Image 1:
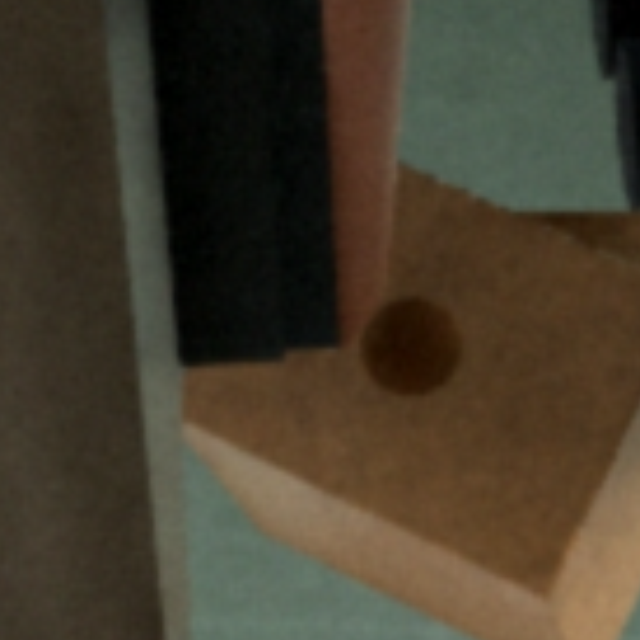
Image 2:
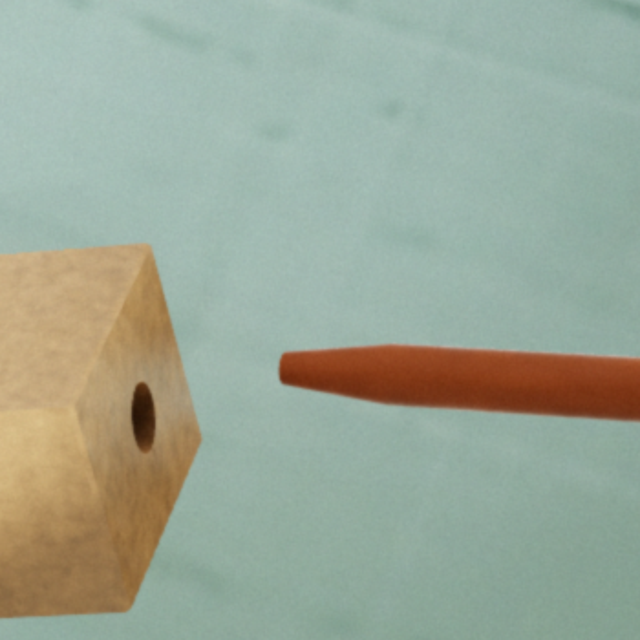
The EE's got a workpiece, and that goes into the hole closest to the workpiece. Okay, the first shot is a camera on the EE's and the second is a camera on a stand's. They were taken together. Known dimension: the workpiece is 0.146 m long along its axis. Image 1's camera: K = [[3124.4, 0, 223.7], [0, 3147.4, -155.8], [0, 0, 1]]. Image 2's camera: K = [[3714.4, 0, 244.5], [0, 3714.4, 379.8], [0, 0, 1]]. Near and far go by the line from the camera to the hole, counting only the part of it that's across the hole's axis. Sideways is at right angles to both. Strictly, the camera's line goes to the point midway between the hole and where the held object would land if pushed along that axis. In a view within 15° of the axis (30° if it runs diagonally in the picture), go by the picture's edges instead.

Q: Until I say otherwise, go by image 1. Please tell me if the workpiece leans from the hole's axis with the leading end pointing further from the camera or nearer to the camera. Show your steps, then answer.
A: Leading end at (337, 325)
50 mm back along its center line: (334, 107)
If it were straight, that would be at (213, 99)
The difference has a component of 59.5 px nearer to the camera
At about 16.39 px/mm, that's 59.5 / 16.39 = 3.6 mm
Its rear end leans asin(3.6 / 50) = 4° that way, so its leading end points further from the camera
Answer: further
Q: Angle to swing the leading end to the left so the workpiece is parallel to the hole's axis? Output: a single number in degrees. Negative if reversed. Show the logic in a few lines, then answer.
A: Leading end at (337, 325)
50 mm back along its center line: (334, 107)
If it were straight, that would be at (213, 99)
The difference has a component of 103.7 px to the right
At about 17.43 px/mm, that's 103.7 / 17.43 = 5.9 mm
Its rear end leans asin(5.9 / 50) = 7° that way, so its leading end points to the left
Answer: -7
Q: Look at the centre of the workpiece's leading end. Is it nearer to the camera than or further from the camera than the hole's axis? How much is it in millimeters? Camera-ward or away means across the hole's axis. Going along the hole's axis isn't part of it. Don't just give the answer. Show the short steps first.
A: Image 1: leading end at (337, 325), hole at (411, 346)
Image 2: leading end at (284, 368), hole at (143, 417)
Let g be the gap along the axis, d the offset away from image 1's camera, and s the offset to the right in image 1
s ≈ -4.2 mm
In image 1 it looks 3.6 mm out along the axis: 0.28 g + 0.96 d + 0.03 s = 3.6
In image 2 it looks 15.2 mm out along the axis: 0.94 g + 0.33 d - 0.03 s = 15.2
Solving: g = 16.3 mm, d = -0.9 mm
Answer: 0.9 mm nearer
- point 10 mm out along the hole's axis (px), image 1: (395, 312)
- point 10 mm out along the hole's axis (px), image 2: (232, 411)
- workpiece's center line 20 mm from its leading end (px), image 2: (463, 377)
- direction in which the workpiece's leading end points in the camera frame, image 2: [-0.92, -0.05, 0.38]
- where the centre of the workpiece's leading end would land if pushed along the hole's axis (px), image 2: (139, 378)
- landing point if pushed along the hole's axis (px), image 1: (367, 380)
